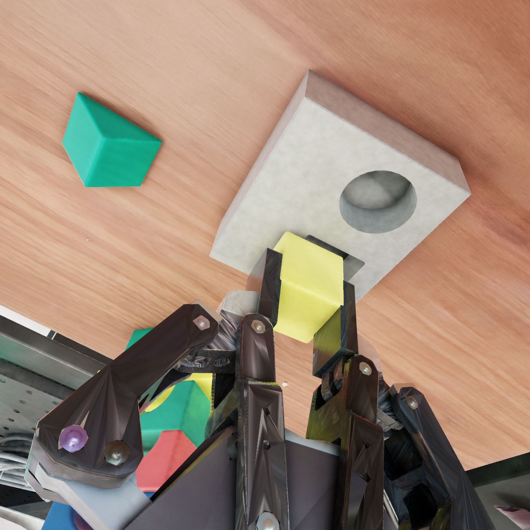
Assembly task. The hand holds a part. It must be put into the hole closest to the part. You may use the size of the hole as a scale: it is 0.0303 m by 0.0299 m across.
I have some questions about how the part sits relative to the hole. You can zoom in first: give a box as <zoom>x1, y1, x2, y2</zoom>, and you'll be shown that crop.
<zoom>180, 140, 420, 380</zoom>
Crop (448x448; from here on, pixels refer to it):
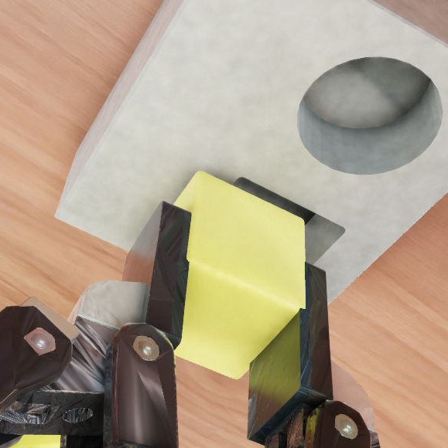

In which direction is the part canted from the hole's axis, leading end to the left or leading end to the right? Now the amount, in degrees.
left, 1 degree

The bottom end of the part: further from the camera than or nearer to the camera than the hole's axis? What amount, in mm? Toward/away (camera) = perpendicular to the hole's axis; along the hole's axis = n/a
nearer, 4.0 mm

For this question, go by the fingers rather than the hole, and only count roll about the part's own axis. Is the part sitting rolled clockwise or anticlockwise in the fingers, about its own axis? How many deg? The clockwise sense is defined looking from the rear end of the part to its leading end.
clockwise, 1 degree

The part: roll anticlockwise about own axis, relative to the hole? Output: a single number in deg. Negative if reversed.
1

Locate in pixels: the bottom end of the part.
(221, 232)

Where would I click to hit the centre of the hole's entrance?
(259, 242)

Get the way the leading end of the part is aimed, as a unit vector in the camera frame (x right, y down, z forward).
[0.12, -0.68, 0.73]

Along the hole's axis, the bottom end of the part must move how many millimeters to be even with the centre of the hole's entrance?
1.9 mm

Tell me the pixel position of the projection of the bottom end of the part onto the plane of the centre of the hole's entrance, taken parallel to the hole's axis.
(222, 226)

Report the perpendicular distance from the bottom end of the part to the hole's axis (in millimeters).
10.1 mm
